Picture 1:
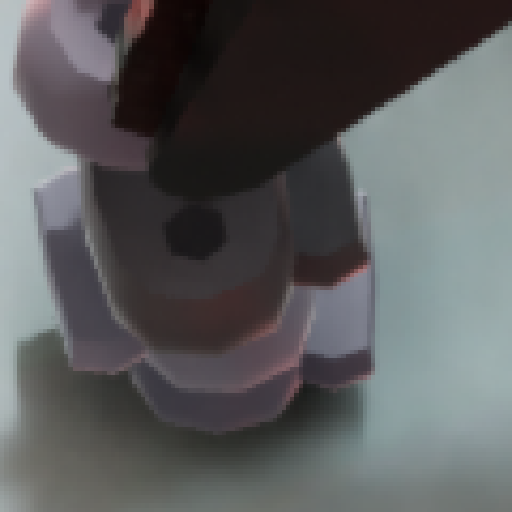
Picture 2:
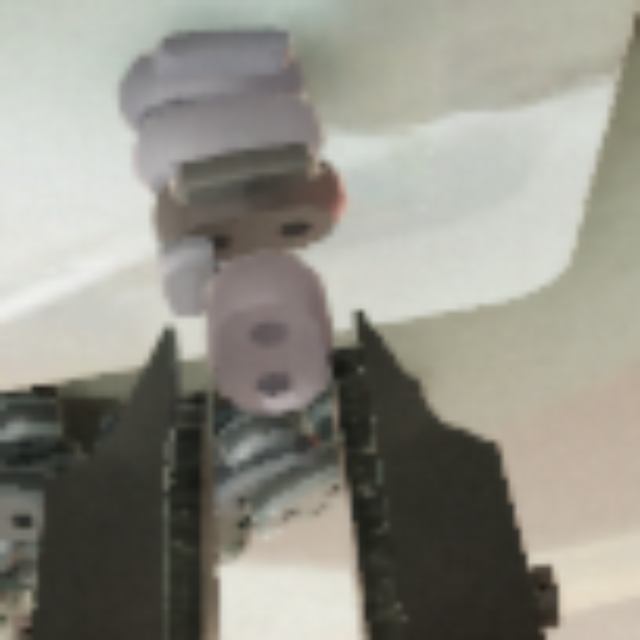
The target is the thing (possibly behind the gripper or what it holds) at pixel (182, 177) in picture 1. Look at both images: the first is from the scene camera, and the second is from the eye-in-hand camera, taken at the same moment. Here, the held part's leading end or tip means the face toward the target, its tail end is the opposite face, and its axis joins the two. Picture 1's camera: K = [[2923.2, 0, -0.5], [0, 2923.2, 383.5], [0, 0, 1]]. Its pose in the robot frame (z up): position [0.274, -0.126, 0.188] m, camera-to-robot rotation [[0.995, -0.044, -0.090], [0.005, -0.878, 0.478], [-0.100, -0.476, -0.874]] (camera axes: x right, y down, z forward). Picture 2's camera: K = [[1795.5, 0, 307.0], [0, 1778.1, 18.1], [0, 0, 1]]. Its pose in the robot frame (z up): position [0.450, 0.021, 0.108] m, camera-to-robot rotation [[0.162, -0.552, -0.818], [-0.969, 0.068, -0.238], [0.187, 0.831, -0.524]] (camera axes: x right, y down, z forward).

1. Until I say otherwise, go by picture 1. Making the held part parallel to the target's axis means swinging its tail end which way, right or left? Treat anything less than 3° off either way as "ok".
left
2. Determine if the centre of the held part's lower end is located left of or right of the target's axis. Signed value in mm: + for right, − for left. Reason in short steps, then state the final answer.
Leading end at (175, 101), target at (182, 177)
Gap along the axis ≈ 8.8 mm
Pushed straight on, it lands at (181, 175)
Its miss has a component of 1.2 px left
Scale that way ≈ 14.94 px/mm
Offset = 1.2 / 14.94 = 0.1 mm
Final answer: -0.1
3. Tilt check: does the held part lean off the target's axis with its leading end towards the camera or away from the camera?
towards
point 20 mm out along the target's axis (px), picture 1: (168, 1)
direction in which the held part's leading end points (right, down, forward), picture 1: [-0.16, 0.60, 0.79]
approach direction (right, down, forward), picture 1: [0.10, 0.48, 0.87]
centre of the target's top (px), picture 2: (254, 236)
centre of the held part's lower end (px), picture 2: (267, 307)
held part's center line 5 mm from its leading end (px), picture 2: (269, 343)
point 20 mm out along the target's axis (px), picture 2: (286, 402)
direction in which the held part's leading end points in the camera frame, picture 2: [-0.08, -0.66, 0.74]
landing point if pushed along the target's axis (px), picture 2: (253, 236)
